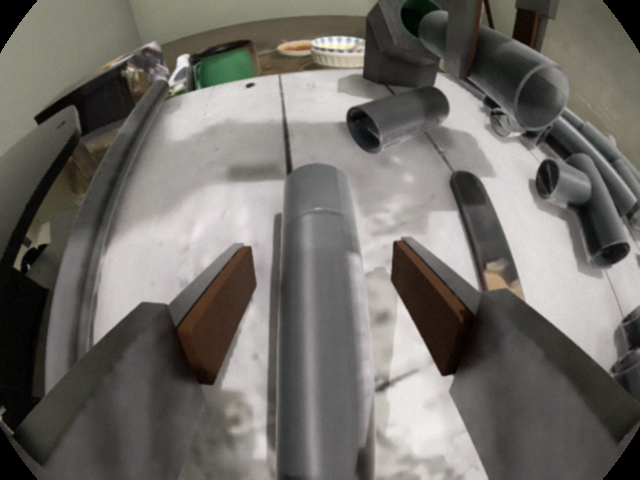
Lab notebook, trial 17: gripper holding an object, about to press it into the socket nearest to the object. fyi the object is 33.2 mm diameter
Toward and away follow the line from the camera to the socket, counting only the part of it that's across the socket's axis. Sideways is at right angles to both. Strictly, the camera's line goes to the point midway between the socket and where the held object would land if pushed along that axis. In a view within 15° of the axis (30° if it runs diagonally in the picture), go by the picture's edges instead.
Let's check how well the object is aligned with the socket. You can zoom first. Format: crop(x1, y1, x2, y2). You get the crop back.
crop(310, 0, 550, 240)
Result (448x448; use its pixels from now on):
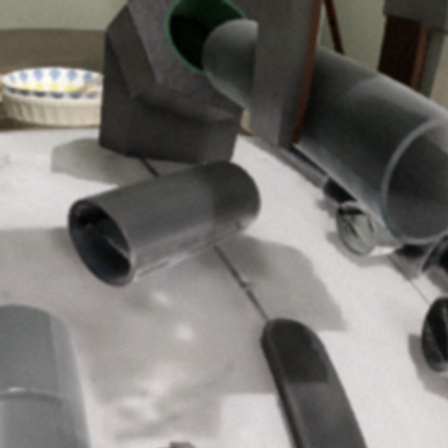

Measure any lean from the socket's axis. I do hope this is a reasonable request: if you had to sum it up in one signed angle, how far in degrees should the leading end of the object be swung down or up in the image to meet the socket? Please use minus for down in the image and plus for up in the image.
-20.0°

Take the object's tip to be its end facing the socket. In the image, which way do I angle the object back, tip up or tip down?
Tip down

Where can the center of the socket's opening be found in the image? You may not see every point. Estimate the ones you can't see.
(212, 34)

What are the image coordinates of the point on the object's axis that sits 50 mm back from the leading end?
(315, 98)

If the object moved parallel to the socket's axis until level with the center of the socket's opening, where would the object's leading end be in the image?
(230, 64)

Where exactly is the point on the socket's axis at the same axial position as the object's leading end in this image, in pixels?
(224, 28)
